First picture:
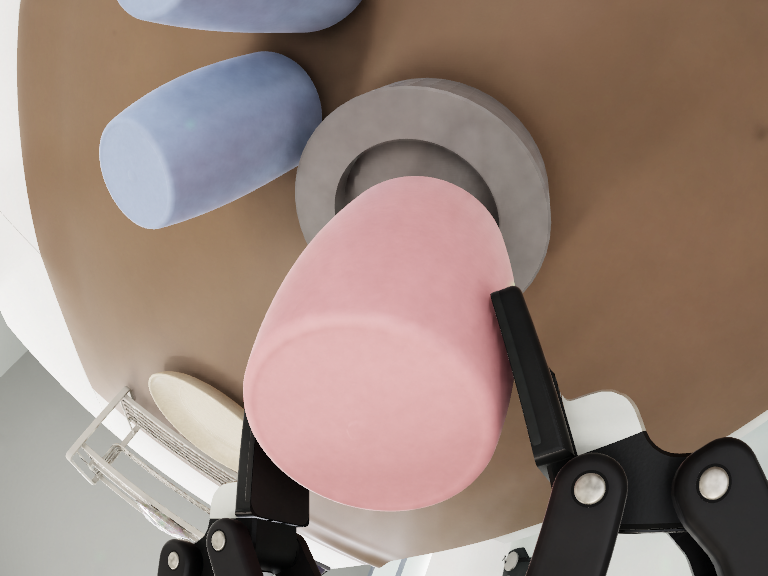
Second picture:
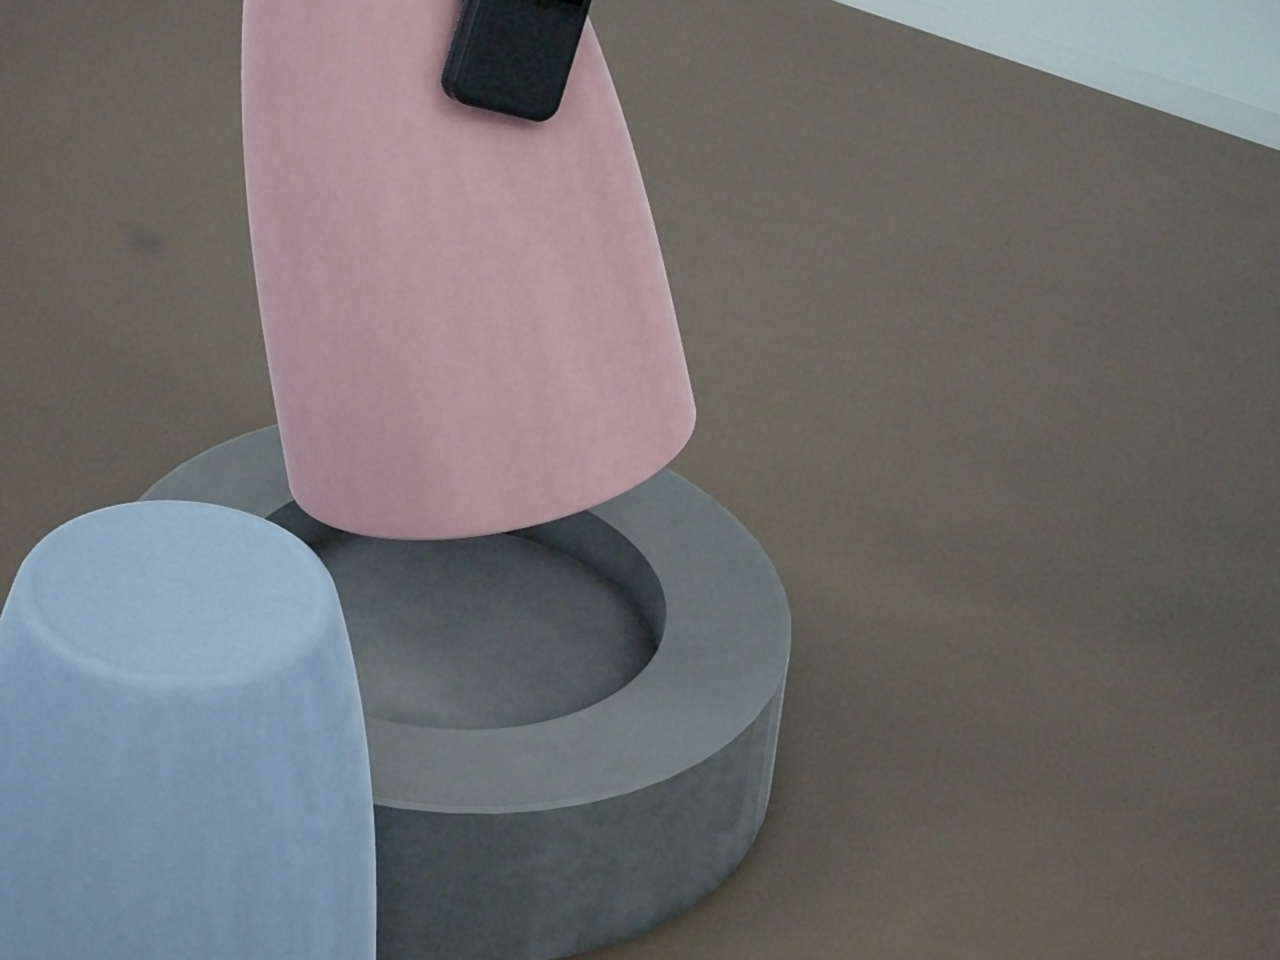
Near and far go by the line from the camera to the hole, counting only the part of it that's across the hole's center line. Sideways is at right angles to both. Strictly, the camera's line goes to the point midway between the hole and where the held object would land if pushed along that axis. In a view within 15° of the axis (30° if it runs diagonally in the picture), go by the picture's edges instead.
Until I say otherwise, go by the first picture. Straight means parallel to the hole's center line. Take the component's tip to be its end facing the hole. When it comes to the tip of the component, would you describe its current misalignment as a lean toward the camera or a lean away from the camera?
Away

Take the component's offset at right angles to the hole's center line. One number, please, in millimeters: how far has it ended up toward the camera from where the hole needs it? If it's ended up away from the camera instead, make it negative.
-1.5 mm

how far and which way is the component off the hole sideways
11.3 mm right

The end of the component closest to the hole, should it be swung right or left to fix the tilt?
It should be swung right.
